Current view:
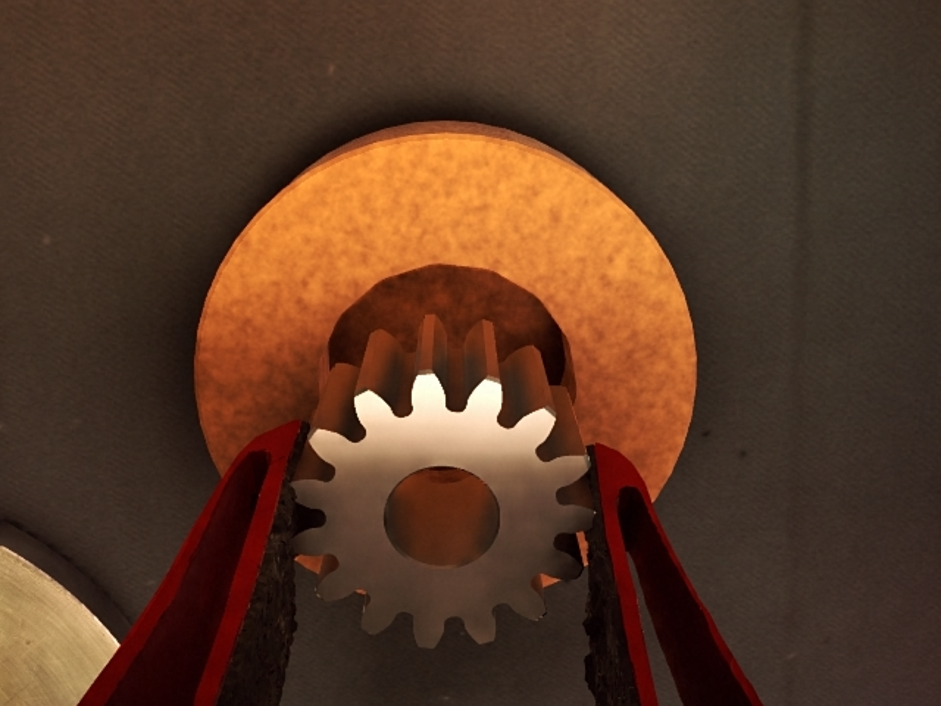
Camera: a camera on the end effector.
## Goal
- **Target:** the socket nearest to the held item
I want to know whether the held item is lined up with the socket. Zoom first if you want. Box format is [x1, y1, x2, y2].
[120, 70, 610, 560]
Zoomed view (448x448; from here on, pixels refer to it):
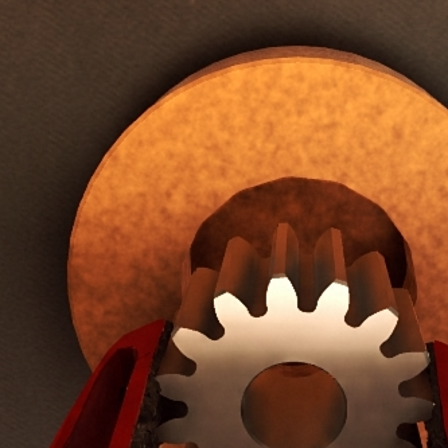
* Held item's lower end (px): [295, 337]
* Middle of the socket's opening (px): [299, 292]
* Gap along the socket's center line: 13.7 mm
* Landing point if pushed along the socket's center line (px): [295, 309]
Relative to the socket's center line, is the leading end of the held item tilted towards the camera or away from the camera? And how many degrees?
Towards, 1°
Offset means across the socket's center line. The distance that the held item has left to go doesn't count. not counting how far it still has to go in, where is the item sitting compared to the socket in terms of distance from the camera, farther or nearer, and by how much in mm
farther, 3.3 mm
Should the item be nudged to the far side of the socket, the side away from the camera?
No
